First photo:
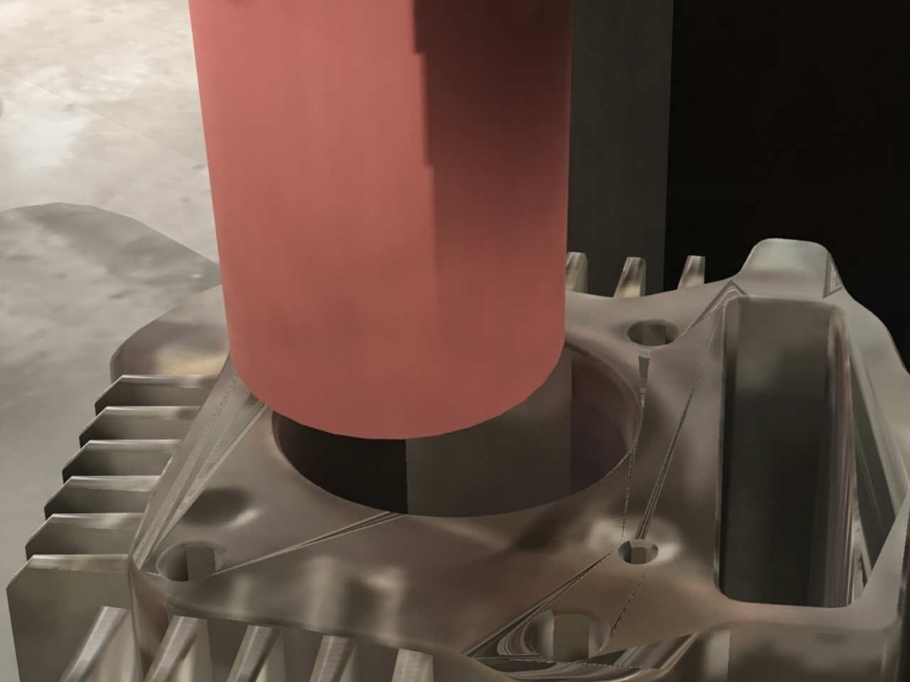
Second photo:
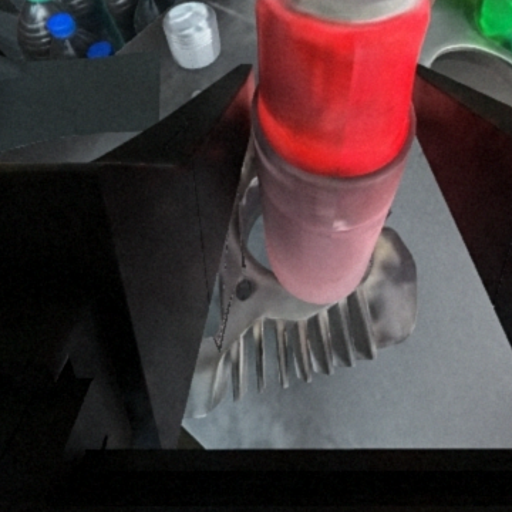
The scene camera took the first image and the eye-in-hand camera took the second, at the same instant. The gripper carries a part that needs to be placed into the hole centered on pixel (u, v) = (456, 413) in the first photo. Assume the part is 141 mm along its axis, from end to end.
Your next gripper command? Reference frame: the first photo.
Tilt the part's top 8° away from the camera, pivoting on its lower end. Move the part 7.7 mm right and 14.8 mm towards the camera. Then guide it straight in.
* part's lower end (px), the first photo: [396, 330]
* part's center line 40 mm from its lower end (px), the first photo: [385, 78]
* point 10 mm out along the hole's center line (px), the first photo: [455, 347]
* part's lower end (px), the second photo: [317, 238]
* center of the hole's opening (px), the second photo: [289, 213]
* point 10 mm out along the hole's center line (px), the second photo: [290, 206]
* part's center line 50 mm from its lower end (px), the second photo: [323, 183]
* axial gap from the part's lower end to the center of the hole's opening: 4.5 mm
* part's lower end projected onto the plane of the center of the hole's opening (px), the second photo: [316, 240]
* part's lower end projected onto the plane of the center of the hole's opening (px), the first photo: [397, 359]
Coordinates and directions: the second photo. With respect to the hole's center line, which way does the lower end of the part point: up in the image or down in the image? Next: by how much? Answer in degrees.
down, 8°
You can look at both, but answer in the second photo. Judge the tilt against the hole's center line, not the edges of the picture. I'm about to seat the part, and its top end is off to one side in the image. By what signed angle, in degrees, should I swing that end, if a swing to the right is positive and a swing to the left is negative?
2°
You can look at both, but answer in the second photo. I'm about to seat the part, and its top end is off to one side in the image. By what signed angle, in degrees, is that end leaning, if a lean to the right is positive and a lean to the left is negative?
-2°
